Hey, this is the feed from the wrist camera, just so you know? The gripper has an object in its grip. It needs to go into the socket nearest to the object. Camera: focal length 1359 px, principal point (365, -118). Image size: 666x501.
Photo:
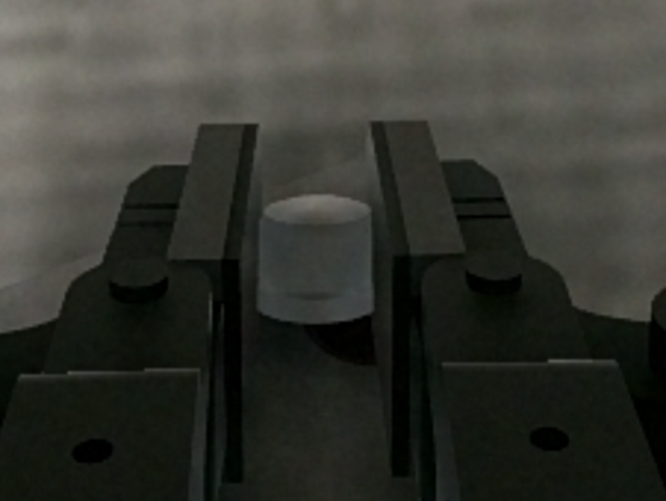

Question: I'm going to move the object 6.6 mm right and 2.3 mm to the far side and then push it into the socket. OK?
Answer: Not yet. Swing the object's back end 23° to the near side, pivoting on its leading end. Then make that move, and push it straight in.
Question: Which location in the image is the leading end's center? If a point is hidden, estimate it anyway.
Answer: (317, 302)
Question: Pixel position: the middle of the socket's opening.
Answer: (375, 312)
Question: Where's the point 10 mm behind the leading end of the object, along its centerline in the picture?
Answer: (316, 214)
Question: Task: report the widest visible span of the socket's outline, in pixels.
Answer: 131 px
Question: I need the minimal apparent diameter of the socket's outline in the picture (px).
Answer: 92 px
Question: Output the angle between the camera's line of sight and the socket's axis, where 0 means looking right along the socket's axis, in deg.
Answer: 47°
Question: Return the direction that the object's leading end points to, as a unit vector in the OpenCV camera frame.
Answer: [0.00, 1.00, 0.04]
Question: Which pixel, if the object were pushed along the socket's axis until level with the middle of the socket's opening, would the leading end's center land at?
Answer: (317, 327)
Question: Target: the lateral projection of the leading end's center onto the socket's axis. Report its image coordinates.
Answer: (375, 287)
